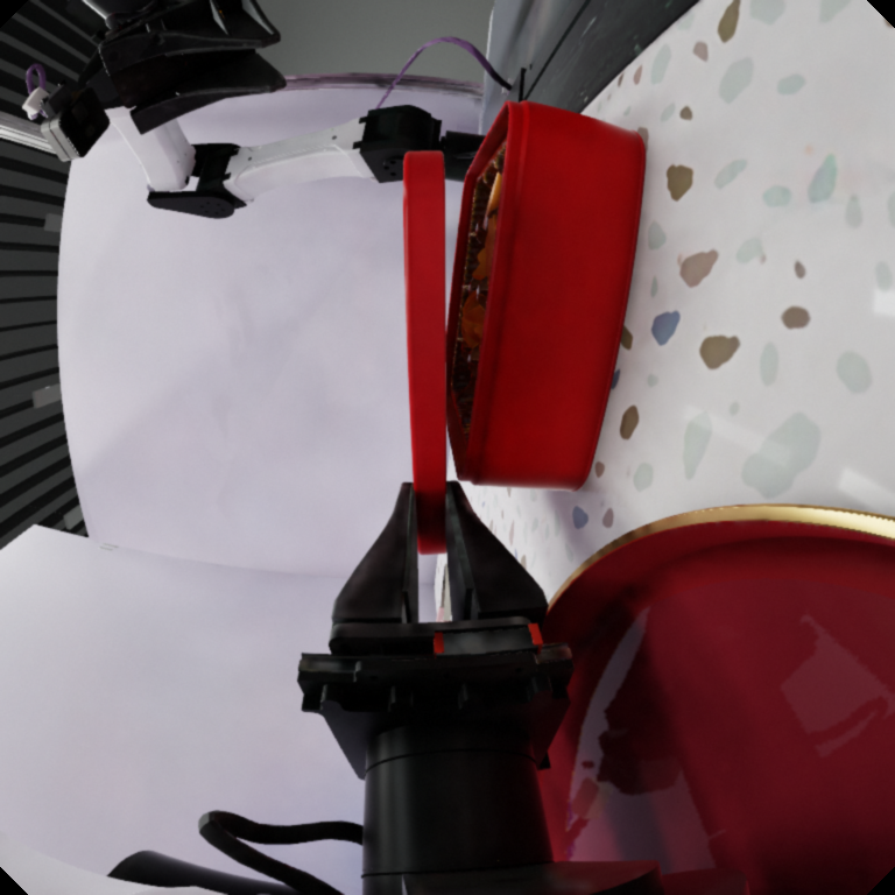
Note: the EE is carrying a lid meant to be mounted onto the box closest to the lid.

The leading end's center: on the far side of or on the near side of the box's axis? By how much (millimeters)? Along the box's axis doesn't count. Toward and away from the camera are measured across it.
Can't tell exactly from this view: somewhere between 29.0 mm to the near side and 6.0 mm to the near side. I'd look again from closer, or from another side.
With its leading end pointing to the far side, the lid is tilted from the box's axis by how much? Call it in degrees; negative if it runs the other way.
-1
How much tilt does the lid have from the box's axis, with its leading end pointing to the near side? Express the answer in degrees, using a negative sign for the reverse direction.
1
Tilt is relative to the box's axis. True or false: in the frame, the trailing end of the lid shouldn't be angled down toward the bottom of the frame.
True
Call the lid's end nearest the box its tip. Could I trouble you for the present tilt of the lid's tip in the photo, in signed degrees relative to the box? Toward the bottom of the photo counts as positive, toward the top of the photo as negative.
-7°
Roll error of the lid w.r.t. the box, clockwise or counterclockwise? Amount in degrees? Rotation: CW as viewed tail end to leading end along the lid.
Clockwise, 5 degrees
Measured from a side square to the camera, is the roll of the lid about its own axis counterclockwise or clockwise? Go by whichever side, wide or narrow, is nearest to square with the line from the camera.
Clockwise
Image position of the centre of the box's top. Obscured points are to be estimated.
[463, 287]
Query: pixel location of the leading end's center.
[438, 336]
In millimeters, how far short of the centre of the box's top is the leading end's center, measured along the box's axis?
12.9 mm
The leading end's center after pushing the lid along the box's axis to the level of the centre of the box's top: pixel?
[460, 339]
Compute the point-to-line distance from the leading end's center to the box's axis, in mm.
33.8 mm
